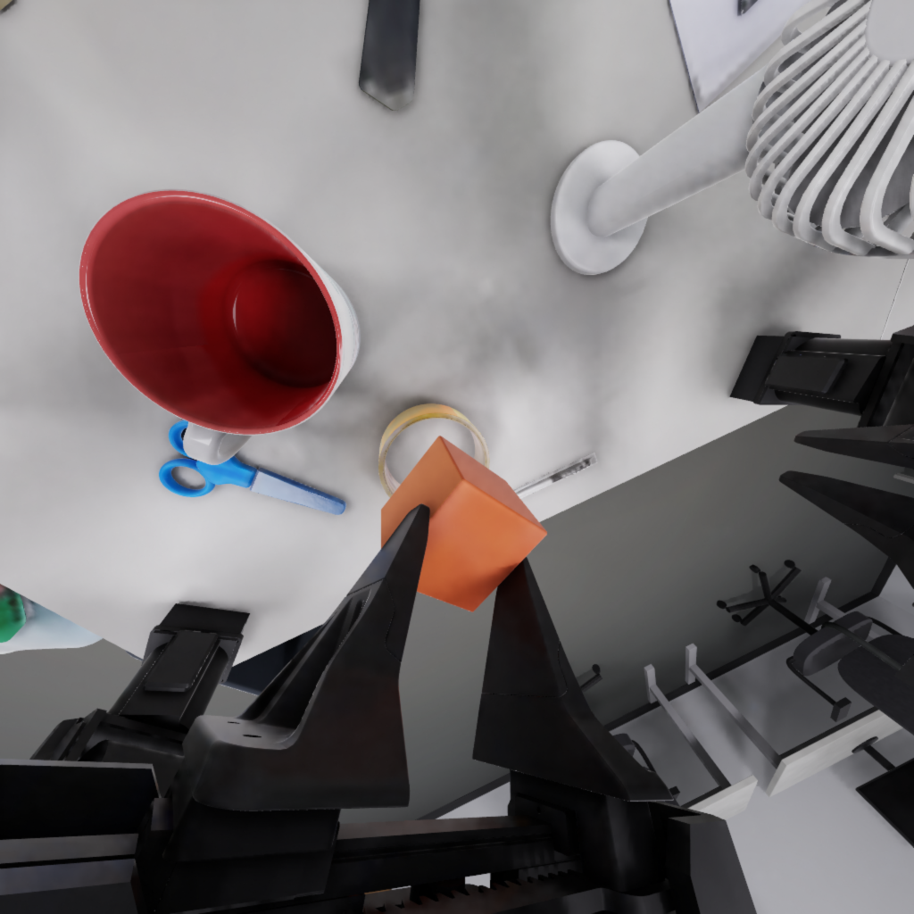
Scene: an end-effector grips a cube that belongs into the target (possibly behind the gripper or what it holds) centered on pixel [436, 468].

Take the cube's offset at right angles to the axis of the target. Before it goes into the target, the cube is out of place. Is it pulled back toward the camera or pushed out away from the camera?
Pulled back
